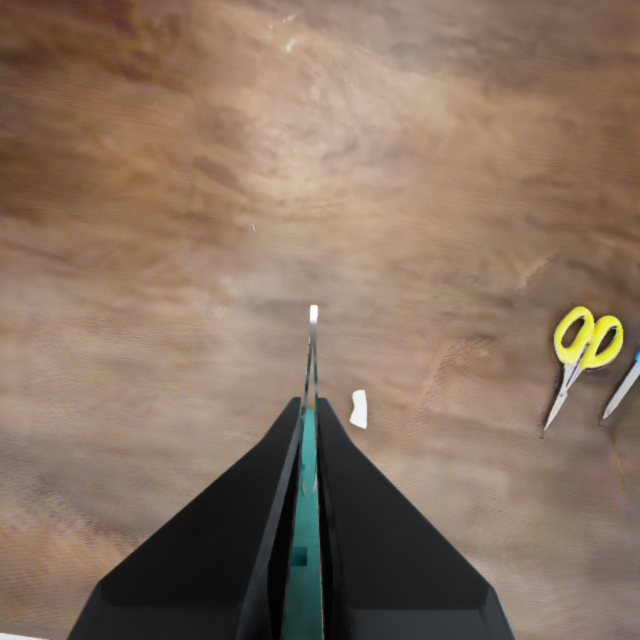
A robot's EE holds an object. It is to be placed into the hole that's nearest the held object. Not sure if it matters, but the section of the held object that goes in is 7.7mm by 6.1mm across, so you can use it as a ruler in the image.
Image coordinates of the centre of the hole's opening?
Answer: [295, 556]
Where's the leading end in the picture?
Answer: [307, 493]
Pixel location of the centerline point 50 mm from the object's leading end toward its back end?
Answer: [310, 392]
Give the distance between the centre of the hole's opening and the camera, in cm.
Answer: 16.4 cm
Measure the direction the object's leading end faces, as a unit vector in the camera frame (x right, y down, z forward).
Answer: [-0.04, 0.91, 0.41]
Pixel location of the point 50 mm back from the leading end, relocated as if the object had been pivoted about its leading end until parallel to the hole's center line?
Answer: [312, 378]
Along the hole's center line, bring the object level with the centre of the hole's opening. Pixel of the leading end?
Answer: [305, 552]
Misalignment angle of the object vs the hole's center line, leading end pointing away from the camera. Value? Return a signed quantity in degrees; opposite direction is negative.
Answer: +11
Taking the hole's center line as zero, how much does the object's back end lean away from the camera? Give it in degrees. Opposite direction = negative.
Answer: -11
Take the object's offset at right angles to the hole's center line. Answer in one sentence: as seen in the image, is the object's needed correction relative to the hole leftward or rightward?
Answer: Its needed correction is leftward.
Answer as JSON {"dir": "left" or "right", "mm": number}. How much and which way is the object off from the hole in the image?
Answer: {"dir": "right", "mm": 4.1}
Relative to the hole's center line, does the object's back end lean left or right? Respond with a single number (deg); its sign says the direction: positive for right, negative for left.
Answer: -1
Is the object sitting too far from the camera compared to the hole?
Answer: Yes
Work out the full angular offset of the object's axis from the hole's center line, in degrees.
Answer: 11°
